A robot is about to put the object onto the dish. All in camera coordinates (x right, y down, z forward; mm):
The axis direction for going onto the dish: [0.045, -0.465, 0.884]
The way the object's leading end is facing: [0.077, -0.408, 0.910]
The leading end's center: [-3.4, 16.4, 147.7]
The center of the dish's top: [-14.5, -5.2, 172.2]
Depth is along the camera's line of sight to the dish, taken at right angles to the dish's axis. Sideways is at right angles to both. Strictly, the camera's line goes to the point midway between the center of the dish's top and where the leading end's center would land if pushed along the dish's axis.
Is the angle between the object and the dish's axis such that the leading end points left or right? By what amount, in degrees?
2° right

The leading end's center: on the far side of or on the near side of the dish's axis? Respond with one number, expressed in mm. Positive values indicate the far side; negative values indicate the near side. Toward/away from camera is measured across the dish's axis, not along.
5

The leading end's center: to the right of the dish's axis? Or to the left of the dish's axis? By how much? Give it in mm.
14 mm right

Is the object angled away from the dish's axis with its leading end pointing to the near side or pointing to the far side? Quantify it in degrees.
3° to the far side
